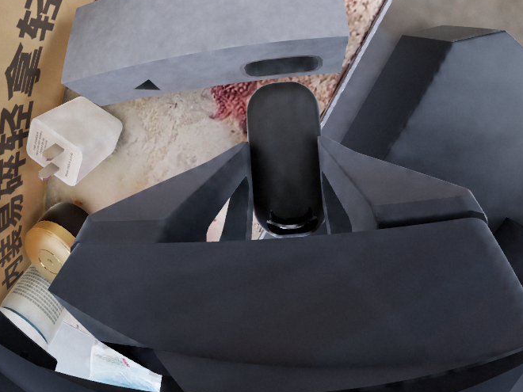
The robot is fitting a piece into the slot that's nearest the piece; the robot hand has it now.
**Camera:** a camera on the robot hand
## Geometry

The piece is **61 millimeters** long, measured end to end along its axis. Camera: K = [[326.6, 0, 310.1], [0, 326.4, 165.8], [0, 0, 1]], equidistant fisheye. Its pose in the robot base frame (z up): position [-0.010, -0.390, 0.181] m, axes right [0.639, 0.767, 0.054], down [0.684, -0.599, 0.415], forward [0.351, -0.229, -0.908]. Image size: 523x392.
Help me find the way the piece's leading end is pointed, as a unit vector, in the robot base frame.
[-0.70, 0.49, -0.52]

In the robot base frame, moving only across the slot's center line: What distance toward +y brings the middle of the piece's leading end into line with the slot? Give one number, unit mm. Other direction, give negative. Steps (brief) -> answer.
Move to the right ≈ 1.0 mm, along [0.60, 0.80, -0.04]
Move away from the viewer ≈ 1.7 mm, along [0.42, -0.36, -0.83]
y: 1.0 × 0.8 + 1.7 × -0.36 = 0.2 mm
Answer: 0.2

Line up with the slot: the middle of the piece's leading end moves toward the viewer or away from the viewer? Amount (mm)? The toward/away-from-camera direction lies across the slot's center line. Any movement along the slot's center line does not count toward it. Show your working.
Leading end at [280, 84], slot at [281, 66]
Gap along the axis ≈ 8.8 mm
Pushed straight in, it lands at [278, 64]
Its miss has a component of 1.8 px toward the viewer
Scale that way ≈ 1.06 px/mm
Offset = 1.8 / 1.06 = 1.7 mm
Answer: away, 1.7 mm

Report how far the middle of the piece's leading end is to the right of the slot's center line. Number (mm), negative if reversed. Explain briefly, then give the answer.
Leading end at [280, 84], slot at [281, 66]
Gap along the axis ≈ 8.8 mm
Pushed straight in, it lands at [278, 64]
Its miss has a component of 2.4 px to the left
Scale that way ≈ 2.39 px/mm
Offset = 2.4 / 2.39 = 1.0 mm
Answer: -1.0

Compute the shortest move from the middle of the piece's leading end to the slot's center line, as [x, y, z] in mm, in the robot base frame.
[1.3, 0.2, -1.5]

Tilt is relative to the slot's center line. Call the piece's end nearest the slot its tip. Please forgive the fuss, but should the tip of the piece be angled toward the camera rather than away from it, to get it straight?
No

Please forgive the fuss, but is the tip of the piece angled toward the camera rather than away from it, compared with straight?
Yes
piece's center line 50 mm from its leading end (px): [291, 208]
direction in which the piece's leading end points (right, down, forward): [-0.10, -0.99, 0.12]
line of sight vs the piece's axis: 68 degrees
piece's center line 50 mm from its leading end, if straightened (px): [291, 208]
